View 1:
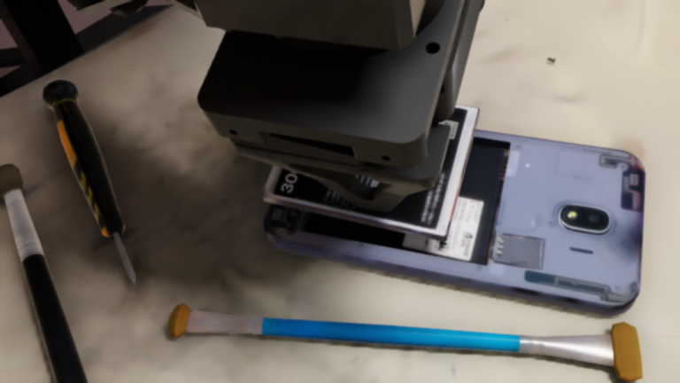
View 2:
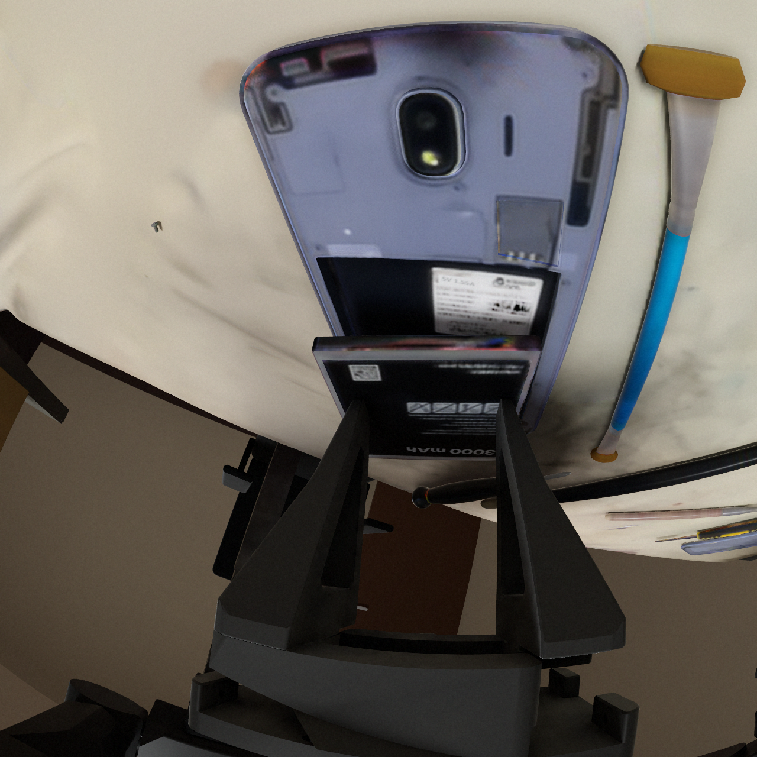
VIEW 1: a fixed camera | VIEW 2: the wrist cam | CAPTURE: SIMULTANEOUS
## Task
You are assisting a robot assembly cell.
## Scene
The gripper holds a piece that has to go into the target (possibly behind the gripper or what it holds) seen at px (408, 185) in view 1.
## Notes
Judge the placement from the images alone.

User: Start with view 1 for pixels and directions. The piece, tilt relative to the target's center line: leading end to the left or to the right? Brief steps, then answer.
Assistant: Leading end at (372, 157)
10 mm back along its center line: (370, 145)
If it were straight, that would be at (371, 142)
The difference has a component of 0.9 px to the left
At about 2.39 px/mm, that's 0.9 / 2.39 = 0.4 mm
Its tail end leans asin(0.4 / 10) = 2° that way, so its leading end points to the right
Answer: right

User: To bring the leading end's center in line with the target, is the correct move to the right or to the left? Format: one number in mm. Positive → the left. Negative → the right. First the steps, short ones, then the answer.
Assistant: Leading end at (372, 157), target at (408, 185)
Gap along the axis ≈ 11.9 mm
Pushed straight in, it lands at (374, 174)
Its miss has a component of 33.3 px to the left
Scale that way ≈ 2.28 px/mm
Offset = 33.3 / 2.28 = 14.6 mm
Answer: -14.6

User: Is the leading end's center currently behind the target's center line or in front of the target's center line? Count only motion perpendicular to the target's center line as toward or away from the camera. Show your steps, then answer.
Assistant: View 1: leading end at (372, 157), target at (408, 185)
View 2: leading end at (429, 406), target at (440, 353)
Let g be the gap along the axis, d the offset away from view 1's camera, and s the offset to the right in view 1
s ≈ -14.6 mm
In view 1 it looks 12.4 mm out along the axis: 0.61 g + 0.8 d + 0.03 s = 12.4
In view 2 it looks -0.1 mm across the axis (right is positive): -0.9 d - 0.43 s = -0.1
Solving: g = 11.8 mm, d = 7.1 mm
Answer: behind

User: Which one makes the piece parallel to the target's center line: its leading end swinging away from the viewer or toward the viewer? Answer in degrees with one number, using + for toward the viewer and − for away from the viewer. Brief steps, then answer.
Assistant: If it were straight, the piece would be seen about 40° from end-on
It's seen about 31° from end-on
Its tail end leans 40 - 31 = 9° toward the viewer, so its leading end points away from the viewer
Answer: 9

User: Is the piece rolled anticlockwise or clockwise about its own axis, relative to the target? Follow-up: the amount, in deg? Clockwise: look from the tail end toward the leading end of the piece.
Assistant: clockwise, 2°
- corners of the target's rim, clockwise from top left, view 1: (341, 116), (511, 141), (488, 266), (298, 230)
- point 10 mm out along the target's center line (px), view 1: (407, 170)
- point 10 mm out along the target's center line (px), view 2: (435, 378)
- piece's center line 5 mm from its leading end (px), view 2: (428, 419)
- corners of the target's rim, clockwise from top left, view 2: (314, 256), (563, 272), (522, 420), (368, 399)
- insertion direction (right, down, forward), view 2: [0.25, -0.83, 0.49]
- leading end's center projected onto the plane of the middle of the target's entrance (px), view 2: (435, 378)
